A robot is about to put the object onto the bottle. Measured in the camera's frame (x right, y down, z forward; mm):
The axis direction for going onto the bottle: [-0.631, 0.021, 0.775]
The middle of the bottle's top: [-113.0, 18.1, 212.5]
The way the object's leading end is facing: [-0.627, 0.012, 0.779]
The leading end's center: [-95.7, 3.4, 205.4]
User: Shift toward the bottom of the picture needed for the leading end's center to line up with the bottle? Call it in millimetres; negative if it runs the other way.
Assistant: 14.5
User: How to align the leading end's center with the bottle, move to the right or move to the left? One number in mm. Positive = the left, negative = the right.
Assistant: 8.7
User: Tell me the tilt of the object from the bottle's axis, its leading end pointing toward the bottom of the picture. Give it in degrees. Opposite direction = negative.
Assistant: -1
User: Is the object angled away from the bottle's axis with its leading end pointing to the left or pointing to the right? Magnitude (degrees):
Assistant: 0°
